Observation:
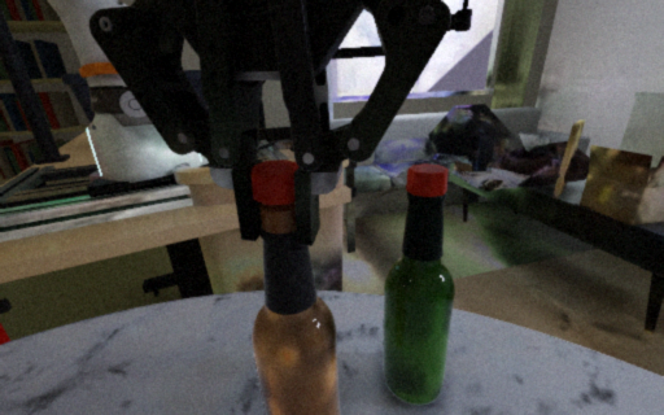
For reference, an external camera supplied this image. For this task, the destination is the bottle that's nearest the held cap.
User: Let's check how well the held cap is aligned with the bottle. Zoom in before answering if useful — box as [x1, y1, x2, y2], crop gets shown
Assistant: [230, 120, 360, 250]
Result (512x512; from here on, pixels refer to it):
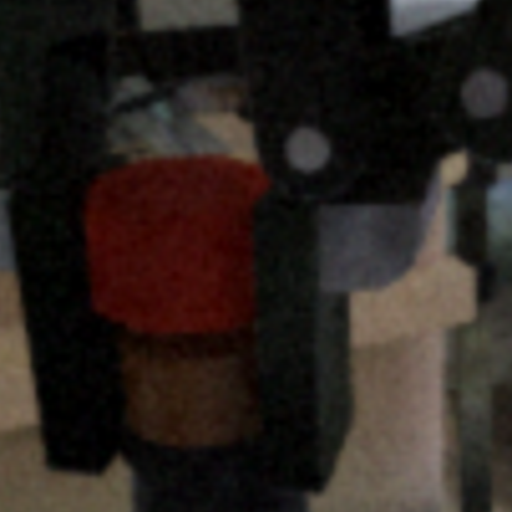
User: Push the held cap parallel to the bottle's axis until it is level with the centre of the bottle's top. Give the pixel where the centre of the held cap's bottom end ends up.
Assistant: [196, 324]
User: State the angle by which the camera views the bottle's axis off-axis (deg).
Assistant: 69
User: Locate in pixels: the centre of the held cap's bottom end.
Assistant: [192, 291]
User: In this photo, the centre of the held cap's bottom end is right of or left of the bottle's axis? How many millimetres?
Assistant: 0.4 mm left
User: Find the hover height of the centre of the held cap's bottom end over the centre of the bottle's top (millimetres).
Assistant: 4.4
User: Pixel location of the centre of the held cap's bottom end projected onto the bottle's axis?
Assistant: [196, 295]
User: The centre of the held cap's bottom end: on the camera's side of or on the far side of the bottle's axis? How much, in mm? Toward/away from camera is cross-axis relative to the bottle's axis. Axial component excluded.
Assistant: 1.7 mm to the far side
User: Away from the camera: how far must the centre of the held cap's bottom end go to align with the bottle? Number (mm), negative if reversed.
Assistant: -1.7
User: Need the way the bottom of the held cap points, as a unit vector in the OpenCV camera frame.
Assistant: [0.00, 0.88, 0.47]
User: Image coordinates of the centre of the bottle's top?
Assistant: [200, 329]
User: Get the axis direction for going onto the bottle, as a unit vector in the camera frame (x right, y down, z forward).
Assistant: [0.04, 0.92, 0.38]
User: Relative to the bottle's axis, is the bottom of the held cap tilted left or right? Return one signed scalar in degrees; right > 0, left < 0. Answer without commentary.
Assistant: -1
